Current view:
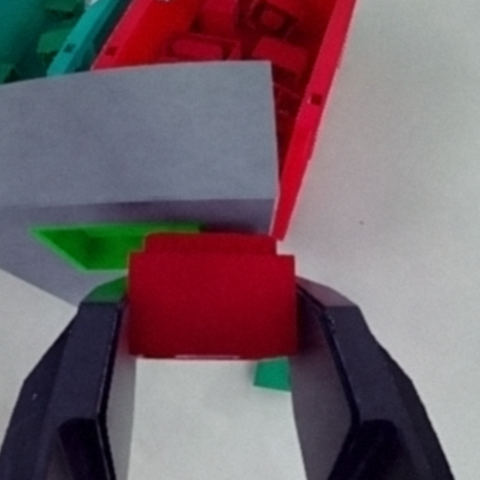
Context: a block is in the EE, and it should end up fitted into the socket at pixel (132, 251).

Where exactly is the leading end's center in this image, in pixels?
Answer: (208, 250)

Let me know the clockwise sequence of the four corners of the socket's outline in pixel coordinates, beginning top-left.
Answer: (38, 231), (198, 225), (209, 268), (87, 269)

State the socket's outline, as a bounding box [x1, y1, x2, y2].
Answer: [38, 225, 209, 269]

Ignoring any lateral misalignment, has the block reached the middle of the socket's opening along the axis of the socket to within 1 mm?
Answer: No

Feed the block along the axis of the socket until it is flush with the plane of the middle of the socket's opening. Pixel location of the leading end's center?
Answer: (208, 232)

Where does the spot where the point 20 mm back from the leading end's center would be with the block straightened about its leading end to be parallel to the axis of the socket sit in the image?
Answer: (207, 342)

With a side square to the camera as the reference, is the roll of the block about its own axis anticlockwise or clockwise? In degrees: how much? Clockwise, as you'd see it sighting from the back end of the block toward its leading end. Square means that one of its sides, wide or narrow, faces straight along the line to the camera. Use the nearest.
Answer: Clockwise, 3°

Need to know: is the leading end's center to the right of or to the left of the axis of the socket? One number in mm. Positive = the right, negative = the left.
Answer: 17.5

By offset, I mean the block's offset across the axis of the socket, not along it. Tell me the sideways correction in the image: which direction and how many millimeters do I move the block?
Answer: Left, 17.5 mm

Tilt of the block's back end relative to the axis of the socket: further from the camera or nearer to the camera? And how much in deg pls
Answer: Further, 1°

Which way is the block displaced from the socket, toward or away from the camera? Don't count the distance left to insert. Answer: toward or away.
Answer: toward

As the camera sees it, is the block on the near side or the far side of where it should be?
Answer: the near side

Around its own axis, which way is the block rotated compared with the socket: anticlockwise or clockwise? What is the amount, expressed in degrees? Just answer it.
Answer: Clockwise, 7°

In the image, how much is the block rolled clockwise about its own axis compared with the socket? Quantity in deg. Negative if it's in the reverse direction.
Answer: 7
